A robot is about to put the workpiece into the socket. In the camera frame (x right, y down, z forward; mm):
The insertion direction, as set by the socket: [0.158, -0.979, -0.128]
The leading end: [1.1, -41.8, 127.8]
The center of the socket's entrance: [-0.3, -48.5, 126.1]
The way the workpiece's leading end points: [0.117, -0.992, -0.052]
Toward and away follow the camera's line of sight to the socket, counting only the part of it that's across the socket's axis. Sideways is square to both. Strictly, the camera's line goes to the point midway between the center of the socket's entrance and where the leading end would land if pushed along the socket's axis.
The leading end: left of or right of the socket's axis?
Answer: right
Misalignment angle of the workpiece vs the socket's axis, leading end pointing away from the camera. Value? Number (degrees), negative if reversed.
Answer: 4.5
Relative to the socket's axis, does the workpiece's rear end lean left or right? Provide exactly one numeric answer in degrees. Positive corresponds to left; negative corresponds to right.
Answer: -2.3
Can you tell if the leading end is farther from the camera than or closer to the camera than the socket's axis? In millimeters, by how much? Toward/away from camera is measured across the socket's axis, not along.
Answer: 1 mm farther
